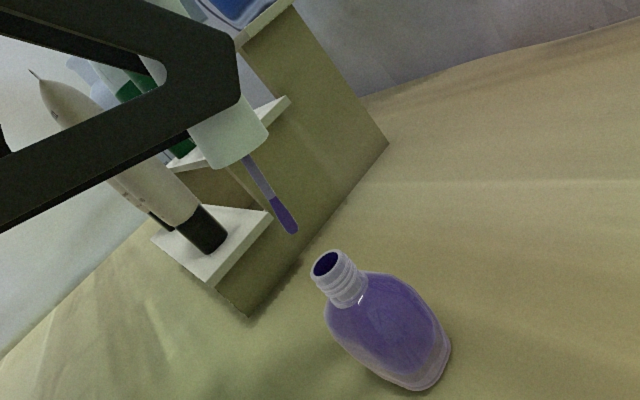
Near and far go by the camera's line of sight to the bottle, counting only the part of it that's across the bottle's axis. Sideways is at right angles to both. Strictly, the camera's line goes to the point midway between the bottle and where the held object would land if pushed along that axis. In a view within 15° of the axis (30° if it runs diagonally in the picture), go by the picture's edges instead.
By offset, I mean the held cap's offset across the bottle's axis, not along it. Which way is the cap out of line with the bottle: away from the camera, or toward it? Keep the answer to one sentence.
It is out of line away from the camera.
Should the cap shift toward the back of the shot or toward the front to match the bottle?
Toward the front
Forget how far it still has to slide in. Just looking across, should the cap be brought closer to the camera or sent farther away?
closer
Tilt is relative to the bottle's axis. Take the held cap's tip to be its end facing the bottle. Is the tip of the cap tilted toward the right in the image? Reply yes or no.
no
